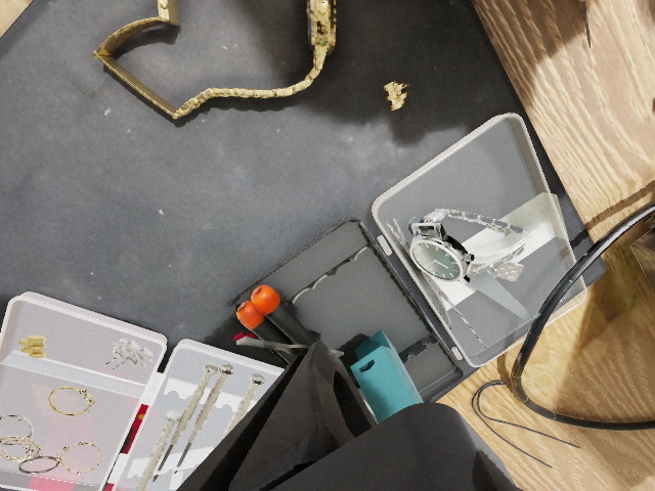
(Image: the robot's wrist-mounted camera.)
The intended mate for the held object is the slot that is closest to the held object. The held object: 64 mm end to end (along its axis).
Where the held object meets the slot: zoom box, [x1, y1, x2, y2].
[300, 300, 410, 410]
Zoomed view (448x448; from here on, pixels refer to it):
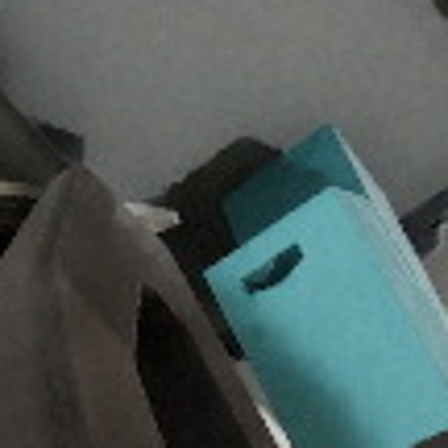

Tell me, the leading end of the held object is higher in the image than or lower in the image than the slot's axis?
higher

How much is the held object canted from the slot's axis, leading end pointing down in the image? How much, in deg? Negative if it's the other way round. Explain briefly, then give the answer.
Leading end at (154, 229)
20 mm back along its center line: (65, 214)
If it were straight, that would be at (66, 212)
The difference has a component of 2.6 px down in the image
At about 10.79 px/mm, that's 2.6 / 10.79 = 0.2 mm
Its back end leans asin(0.2 / 20) = 1° that way, so its leading end points up in the image
Answer: -1

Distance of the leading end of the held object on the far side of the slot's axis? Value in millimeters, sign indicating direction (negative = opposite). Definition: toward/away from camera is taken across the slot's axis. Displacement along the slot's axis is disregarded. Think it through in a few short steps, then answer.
Leading end at (154, 229), slot at (273, 272)
Gap along the axis ≈ 15.6 mm
Pushed straight in, it lands at (211, 240)
Its miss has a component of 65.9 px farther from the camera
Scale that way ≈ 8.0 px/mm
Offset = 65.9 / 8.0 = 8.2 mm
Answer: 8.2

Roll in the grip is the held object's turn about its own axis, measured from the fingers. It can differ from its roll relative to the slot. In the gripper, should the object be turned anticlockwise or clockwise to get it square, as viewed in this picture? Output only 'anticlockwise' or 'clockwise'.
anticlockwise

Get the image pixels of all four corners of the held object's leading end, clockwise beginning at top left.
(126, 234), (180, 212), (183, 223), (129, 245)

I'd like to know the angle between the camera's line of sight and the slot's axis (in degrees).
21°

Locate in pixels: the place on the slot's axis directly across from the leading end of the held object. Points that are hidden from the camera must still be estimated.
(220, 263)
